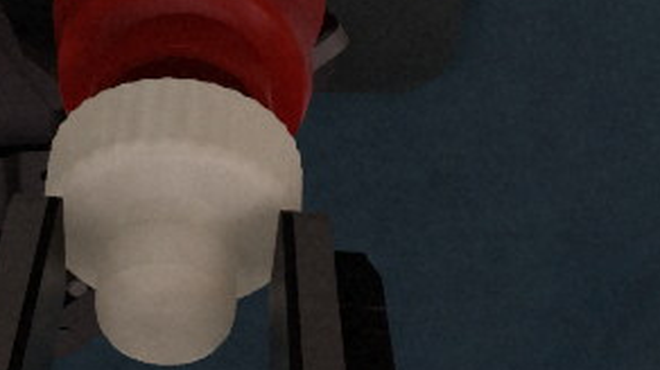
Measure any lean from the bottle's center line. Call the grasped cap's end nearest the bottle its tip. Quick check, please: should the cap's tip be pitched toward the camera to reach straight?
No
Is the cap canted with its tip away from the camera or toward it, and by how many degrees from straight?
Tip toward the camera, 14°
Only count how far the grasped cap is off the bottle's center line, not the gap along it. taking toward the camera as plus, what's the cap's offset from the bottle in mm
-2 mm
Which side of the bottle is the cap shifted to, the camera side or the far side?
The far side, 2 mm.
